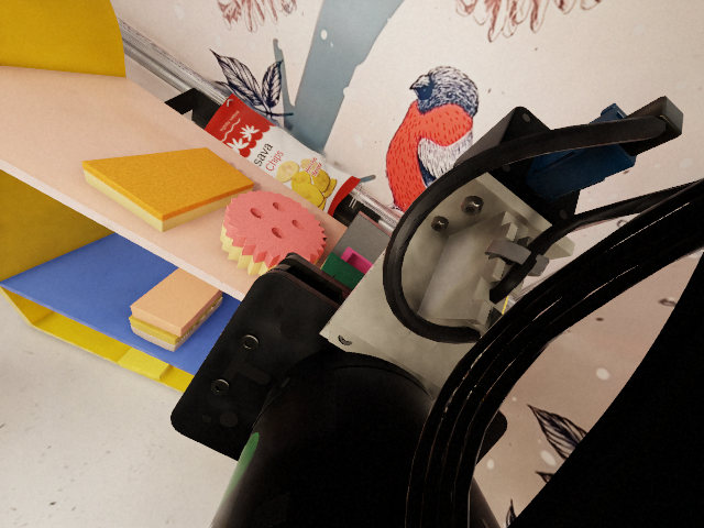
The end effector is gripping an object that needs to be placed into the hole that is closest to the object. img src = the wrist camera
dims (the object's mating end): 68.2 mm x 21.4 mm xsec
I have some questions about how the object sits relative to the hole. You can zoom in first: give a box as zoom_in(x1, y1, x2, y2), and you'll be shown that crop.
zoom_in(260, 180, 430, 350)
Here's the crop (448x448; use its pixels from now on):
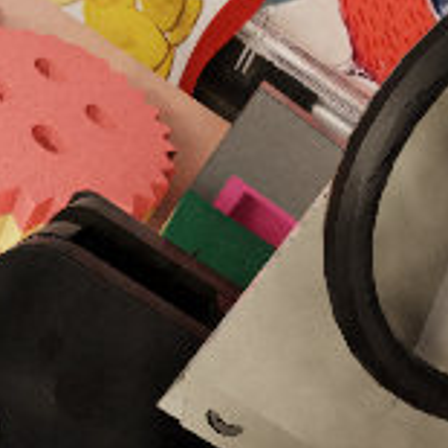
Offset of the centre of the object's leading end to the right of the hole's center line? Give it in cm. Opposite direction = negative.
-2.31
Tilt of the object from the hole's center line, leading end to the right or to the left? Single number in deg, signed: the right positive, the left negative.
-3
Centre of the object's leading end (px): (242, 251)
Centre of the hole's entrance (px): (296, 258)
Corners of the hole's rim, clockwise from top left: (245, 190), (376, 285), (343, 322), (215, 231)
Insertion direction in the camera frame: [0.10, -0.30, 0.95]
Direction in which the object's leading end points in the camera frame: [0.05, -0.31, 0.95]
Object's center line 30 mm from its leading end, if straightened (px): (234, 280)
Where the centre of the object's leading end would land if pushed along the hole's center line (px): (242, 250)
